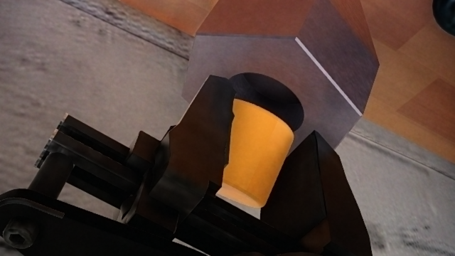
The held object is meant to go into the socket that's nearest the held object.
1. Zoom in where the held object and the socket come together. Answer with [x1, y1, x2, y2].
[170, 50, 340, 220]
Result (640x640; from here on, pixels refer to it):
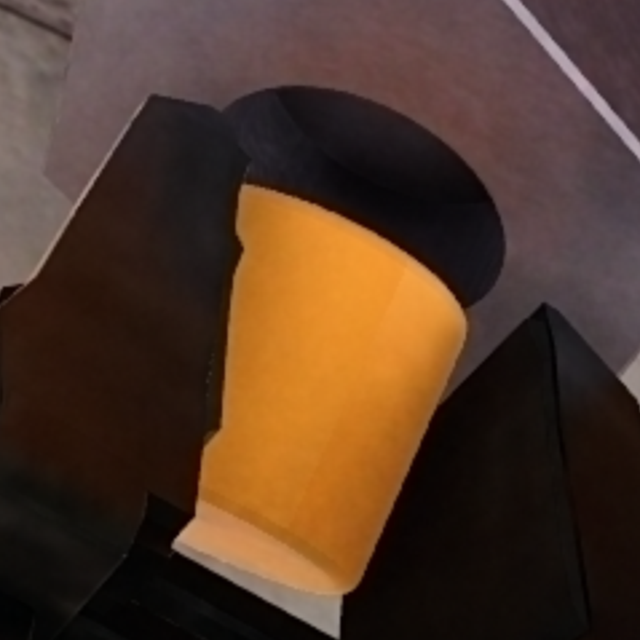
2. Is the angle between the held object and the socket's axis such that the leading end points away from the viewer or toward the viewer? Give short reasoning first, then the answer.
If it were straight, the held object would be seen about 53° from end-on
It's seen about 72° from end-on
Its tail end leans 72 - 53 = 19° away from the viewer, so its leading end points toward the viewer
Answer: toward
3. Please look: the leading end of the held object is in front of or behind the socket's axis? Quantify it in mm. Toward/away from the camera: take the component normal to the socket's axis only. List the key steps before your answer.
Leading end at (322, 260), socket at (349, 209)
Gap along the axis ≈ 6.1 mm
Pushed straight in, it lands at (347, 211)
Its miss has a component of 2.7 px away from the viewer
Scale that way ≈ 7.31 px/mm
Offset = 2.7 / 7.31 = 0.4 mm
Answer: behind, 0.4 mm
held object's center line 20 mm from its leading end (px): (223, 471)
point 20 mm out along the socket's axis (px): (261, 382)
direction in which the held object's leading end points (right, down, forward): [0.42, -0.87, 0.27]
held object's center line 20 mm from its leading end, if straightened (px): (229, 441)
